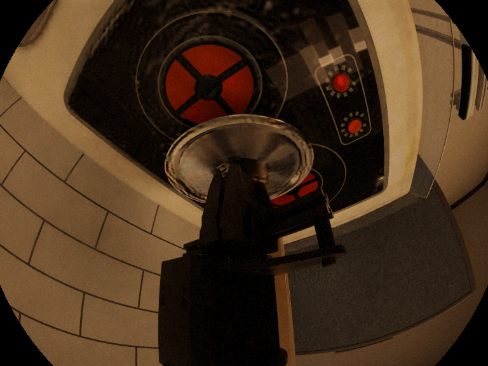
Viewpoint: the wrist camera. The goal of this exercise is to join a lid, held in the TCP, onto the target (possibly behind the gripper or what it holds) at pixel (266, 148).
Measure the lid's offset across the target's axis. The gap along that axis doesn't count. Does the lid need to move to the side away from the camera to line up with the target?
No
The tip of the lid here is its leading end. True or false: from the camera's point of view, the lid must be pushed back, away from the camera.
False
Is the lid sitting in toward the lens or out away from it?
out
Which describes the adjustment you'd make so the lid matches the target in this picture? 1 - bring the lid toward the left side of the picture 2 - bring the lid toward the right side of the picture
2
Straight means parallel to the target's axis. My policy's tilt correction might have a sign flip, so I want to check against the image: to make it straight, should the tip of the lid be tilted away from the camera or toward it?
The tip should be tilted away from the camera.
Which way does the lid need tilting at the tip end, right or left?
Right
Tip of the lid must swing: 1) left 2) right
2
